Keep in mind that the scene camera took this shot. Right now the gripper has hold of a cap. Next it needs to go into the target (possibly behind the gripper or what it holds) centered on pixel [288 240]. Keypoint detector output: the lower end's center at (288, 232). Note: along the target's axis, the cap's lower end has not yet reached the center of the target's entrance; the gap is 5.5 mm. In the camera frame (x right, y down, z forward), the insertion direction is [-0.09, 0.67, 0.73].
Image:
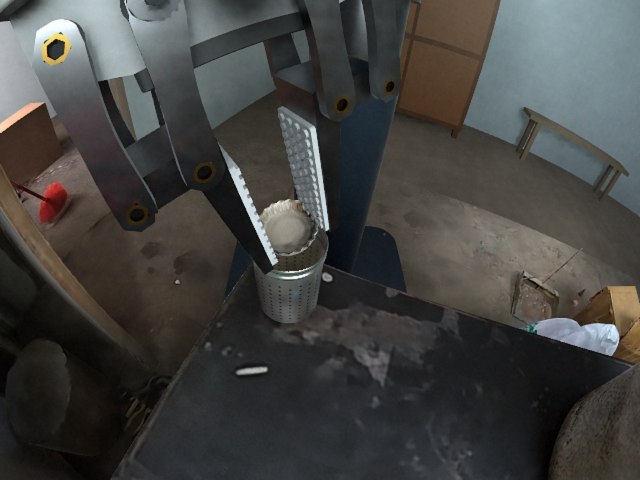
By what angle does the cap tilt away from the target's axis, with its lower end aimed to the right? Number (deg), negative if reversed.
9

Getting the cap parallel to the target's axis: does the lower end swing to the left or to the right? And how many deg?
Left, 9°

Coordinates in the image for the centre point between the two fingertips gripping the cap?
(288, 229)

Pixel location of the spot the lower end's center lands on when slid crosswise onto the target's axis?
(288, 232)

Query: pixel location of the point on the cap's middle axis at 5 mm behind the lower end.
(286, 226)

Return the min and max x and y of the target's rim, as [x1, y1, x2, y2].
[249, 214, 327, 271]

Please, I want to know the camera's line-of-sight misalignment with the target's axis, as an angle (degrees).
42°

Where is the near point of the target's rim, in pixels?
(288, 272)

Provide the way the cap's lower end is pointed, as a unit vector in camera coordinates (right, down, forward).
[0.06, 0.51, 0.86]

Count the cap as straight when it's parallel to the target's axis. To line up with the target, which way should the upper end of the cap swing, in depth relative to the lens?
Away from the lens

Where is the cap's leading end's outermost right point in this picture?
(316, 230)

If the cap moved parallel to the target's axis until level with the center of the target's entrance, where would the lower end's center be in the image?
(288, 240)
